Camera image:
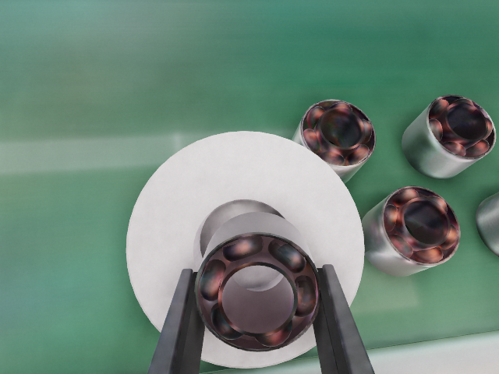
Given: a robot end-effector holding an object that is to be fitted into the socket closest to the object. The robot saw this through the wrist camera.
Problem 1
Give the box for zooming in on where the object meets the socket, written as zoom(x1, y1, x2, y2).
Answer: zoom(140, 130, 380, 370)
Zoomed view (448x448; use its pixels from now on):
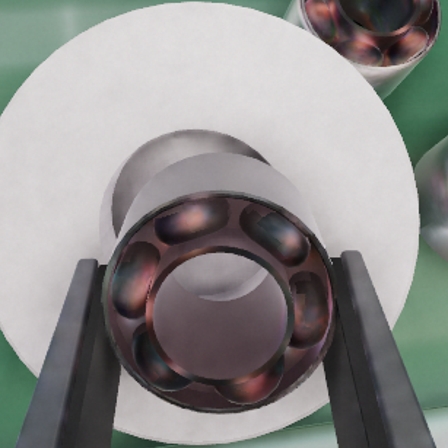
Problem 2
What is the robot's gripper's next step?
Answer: Tilt the object's back end 8° up in the image, pivoting on its leading end. Move the object 5.7 mm left and 4.1 mm up in the image. Then slide it straight in.
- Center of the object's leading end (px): [219, 247]
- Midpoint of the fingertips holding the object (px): [221, 313]
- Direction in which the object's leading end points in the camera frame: [0.02, -0.16, 0.99]
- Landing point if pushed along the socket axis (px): [219, 242]
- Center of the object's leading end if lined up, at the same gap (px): [194, 229]
